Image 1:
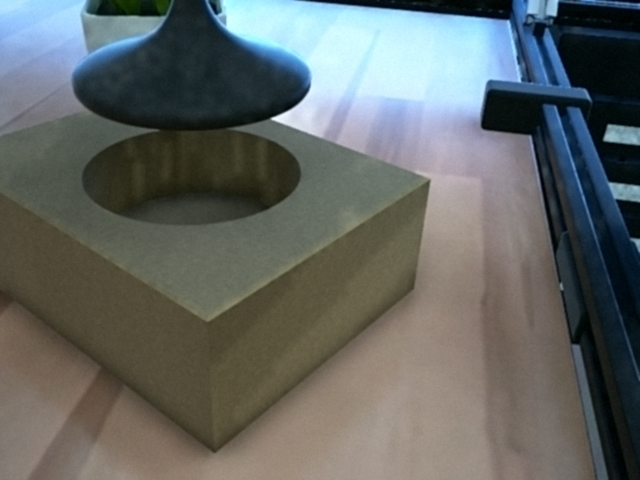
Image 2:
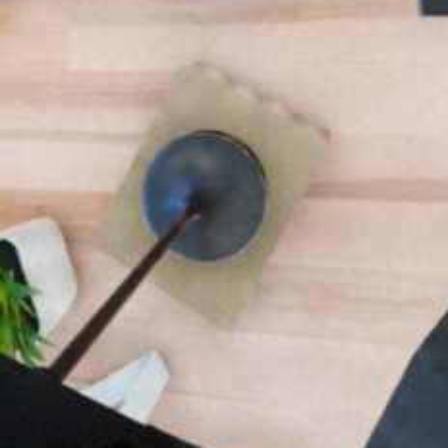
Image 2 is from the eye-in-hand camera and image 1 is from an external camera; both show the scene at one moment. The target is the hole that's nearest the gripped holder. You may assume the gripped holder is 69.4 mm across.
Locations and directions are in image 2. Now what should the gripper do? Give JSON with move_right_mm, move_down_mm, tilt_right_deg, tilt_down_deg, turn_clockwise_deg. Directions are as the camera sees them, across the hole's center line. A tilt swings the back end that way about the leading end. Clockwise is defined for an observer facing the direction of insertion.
{"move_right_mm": -3.5, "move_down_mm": 3.4, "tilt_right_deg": -1, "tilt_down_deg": 0, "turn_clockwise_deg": 0}
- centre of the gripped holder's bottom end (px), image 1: [195, 83]
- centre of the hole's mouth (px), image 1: [194, 169]
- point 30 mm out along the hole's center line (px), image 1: [188, 81]
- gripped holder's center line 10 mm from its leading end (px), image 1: [193, 50]
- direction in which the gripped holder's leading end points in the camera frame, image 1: [-0.04, 0.83, 0.55]
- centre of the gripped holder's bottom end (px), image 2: [203, 195]
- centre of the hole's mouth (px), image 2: [209, 188]
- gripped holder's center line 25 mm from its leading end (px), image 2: [193, 207]
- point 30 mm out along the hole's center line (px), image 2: [197, 201]
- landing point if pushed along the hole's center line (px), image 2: [215, 183]
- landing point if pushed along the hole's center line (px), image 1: [200, 175]

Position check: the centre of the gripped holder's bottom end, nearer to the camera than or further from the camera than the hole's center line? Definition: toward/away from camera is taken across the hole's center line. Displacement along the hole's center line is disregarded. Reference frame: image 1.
nearer
